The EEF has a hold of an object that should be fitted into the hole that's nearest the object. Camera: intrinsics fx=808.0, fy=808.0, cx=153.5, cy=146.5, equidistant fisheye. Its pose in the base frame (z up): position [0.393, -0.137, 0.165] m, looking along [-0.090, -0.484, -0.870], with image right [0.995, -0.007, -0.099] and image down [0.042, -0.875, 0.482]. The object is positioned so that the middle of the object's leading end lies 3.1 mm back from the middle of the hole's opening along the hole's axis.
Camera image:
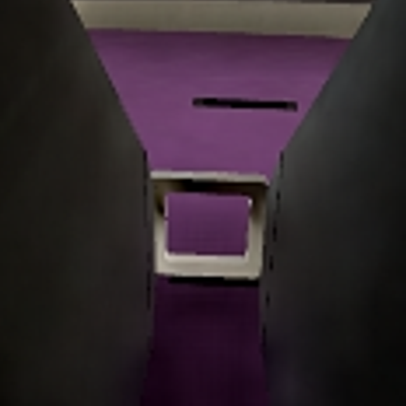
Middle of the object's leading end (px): (205, 272)
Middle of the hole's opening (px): (244, 278)
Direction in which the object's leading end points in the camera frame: [0.00, 0.89, 0.46]
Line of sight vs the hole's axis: 52°
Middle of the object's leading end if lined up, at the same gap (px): (246, 258)
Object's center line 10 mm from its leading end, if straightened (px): (207, 202)
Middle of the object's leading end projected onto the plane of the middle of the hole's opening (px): (204, 292)

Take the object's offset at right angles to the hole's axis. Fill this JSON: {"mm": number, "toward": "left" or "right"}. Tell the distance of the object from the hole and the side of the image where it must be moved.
{"mm": 5, "toward": "right"}

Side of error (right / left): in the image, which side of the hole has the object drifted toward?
Left

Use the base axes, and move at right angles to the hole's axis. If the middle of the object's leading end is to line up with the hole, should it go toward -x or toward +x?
+x

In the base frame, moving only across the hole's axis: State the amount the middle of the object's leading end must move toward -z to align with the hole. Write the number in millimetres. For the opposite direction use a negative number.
3

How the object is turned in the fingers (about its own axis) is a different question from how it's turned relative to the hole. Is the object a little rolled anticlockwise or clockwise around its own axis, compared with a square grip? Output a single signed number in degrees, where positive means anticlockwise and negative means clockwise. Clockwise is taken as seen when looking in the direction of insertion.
-1

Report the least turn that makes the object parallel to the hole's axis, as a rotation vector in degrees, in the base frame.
[2, 0, 0]

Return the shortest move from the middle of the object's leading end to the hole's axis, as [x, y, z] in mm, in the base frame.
[4.9, 0.0, -3.2]

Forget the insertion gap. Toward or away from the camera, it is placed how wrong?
Too much toward the camera

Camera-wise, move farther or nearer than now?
Farther

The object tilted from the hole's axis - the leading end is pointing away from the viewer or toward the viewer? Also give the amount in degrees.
Toward, 2°
